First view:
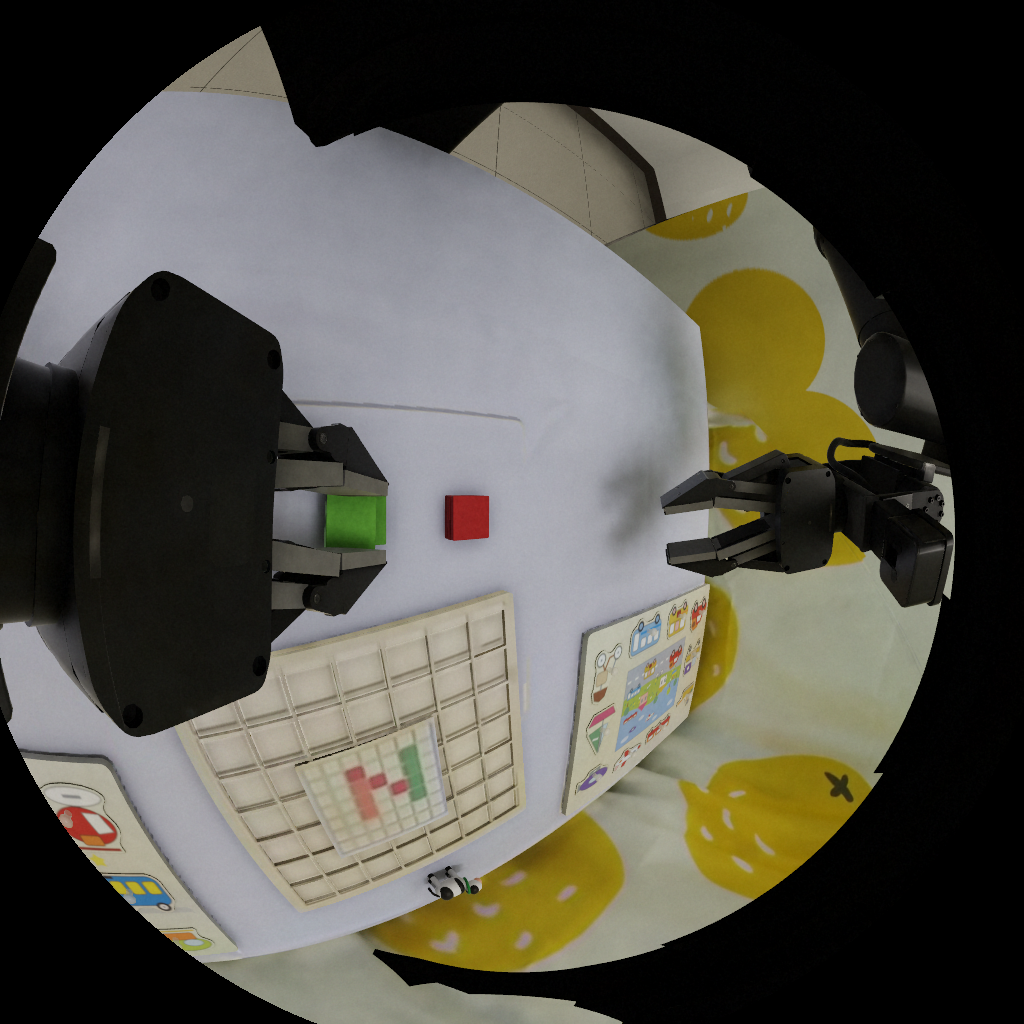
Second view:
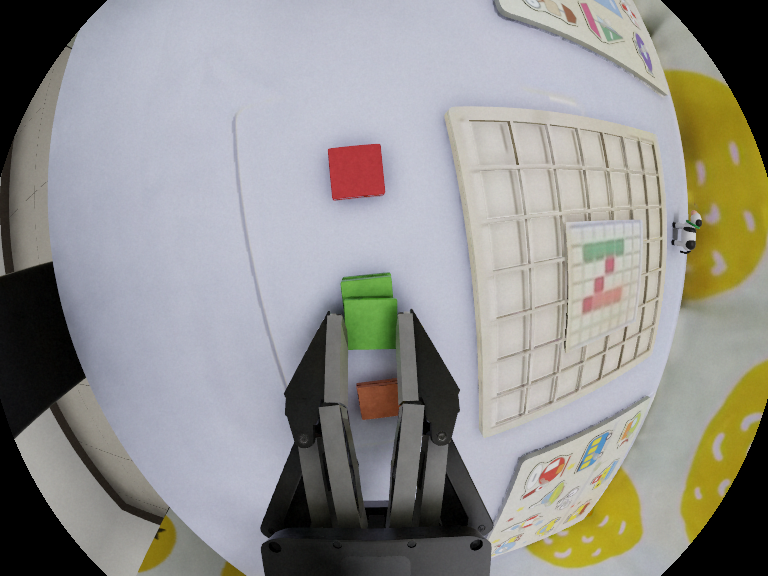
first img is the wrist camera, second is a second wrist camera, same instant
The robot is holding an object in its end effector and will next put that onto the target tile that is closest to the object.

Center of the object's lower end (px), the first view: (349, 522)
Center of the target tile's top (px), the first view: (362, 520)
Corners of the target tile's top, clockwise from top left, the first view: (338, 493), (386, 494), (386, 544), (338, 547)
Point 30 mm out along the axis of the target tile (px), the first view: (384, 524)
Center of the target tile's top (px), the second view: (368, 304)
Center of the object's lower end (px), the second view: (371, 323)
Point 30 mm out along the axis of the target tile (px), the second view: (372, 325)
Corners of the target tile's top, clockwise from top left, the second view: (339, 281), (391, 276), (395, 324), (346, 330)
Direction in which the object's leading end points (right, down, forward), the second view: [-0.03, -0.16, 0.99]
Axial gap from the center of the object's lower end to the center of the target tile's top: 5.5 mm
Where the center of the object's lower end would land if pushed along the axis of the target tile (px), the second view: (370, 319)
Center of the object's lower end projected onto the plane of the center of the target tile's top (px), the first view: (346, 521)
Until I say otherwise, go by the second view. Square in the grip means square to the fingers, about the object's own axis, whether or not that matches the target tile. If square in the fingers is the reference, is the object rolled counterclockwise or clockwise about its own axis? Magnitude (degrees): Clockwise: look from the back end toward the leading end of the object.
0 degrees
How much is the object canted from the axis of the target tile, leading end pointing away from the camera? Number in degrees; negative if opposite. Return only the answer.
+5
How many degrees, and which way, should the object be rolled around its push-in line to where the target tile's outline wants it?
4° counterclockwise.
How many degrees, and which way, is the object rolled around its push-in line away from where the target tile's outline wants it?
4° clockwise.
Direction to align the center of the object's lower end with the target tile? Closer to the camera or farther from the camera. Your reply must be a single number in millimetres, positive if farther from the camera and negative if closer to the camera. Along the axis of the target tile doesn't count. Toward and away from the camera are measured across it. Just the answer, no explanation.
-8.6
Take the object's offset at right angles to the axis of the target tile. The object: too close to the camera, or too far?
Too far
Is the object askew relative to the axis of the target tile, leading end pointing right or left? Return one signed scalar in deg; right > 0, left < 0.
+4
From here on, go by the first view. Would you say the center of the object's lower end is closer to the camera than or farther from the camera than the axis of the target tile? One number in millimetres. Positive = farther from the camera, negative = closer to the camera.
-8.2
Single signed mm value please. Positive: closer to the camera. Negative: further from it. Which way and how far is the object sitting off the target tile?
8.2
